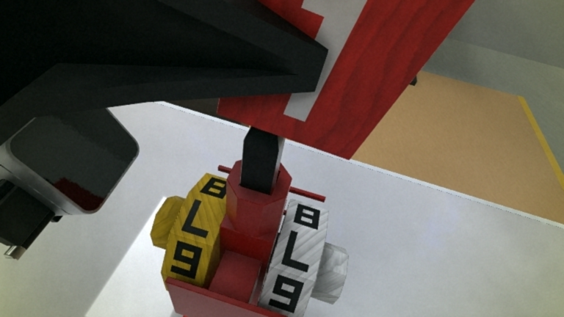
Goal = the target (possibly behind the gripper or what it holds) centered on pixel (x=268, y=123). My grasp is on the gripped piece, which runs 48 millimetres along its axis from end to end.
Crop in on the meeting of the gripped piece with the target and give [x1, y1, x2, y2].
[180, 0, 380, 200]
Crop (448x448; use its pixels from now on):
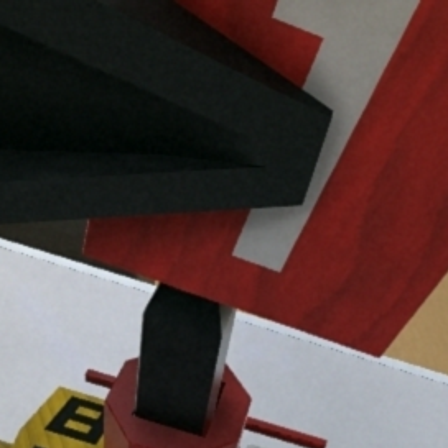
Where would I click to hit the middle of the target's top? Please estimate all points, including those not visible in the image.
[197, 275]
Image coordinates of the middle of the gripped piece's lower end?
[246, 260]
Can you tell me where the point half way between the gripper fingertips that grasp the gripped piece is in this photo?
[332, 95]
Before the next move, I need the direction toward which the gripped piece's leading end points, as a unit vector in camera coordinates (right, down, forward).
[-0.29, 0.59, 0.76]
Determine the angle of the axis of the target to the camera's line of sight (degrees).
50°
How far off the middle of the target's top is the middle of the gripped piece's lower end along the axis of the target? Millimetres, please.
6.3 mm
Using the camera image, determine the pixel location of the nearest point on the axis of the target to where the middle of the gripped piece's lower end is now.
[202, 241]
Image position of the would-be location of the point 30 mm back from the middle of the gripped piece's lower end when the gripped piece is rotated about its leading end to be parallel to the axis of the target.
[294, 35]
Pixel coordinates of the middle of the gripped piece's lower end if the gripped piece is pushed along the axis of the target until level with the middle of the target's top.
[238, 294]
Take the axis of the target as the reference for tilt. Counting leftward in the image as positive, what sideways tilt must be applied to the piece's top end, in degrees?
9°
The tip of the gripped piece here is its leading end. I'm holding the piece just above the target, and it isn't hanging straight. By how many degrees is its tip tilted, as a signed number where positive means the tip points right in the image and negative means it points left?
-9°
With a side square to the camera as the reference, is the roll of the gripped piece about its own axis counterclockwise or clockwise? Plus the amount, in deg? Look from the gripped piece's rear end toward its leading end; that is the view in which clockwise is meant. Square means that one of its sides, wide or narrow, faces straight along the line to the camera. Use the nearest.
counterclockwise, 7°
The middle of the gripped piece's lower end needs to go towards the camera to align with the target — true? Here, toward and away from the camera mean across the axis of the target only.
no
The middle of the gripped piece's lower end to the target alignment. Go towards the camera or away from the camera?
away
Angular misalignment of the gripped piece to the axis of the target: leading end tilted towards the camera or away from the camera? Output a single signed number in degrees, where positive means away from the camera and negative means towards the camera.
+4
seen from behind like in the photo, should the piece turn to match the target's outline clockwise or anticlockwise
clockwise
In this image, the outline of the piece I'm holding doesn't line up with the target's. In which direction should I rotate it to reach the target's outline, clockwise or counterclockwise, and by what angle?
Clockwise, 10°.
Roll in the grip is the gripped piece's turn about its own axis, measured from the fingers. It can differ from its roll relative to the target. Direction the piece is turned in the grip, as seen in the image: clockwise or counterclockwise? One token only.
counterclockwise
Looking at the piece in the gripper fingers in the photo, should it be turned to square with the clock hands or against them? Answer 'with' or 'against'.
with
